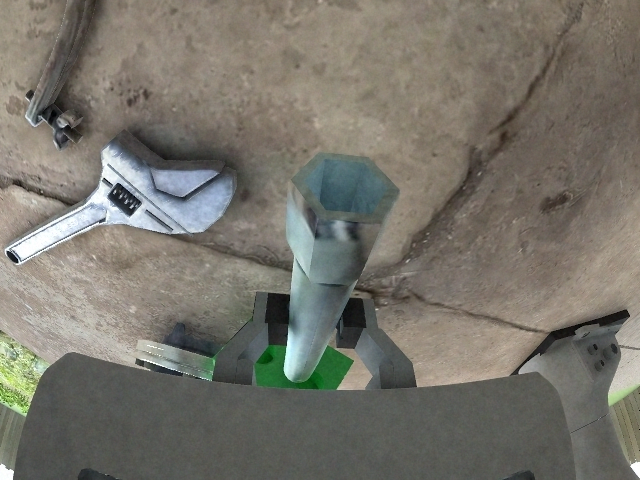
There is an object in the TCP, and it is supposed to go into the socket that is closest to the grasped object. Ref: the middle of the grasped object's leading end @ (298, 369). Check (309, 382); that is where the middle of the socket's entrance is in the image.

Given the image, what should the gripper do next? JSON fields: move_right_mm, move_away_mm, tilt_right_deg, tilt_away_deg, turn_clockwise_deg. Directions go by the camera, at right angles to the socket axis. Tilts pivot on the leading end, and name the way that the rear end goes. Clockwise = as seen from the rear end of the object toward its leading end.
{"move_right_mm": 12.3, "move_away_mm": -1.4, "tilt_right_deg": 0, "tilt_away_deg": 11, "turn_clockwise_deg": 0}
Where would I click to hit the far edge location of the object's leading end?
(303, 356)
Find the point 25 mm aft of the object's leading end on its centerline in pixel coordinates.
(300, 361)
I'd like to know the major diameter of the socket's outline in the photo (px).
29
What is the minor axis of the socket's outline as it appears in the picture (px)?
26
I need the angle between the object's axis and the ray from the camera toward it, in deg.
13
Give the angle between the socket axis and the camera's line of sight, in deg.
23
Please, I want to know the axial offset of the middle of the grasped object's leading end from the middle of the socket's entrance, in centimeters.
1.43
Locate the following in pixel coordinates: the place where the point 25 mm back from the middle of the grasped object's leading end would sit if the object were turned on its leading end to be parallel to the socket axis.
(302, 355)
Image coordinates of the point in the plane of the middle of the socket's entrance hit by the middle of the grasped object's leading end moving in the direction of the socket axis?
(295, 376)
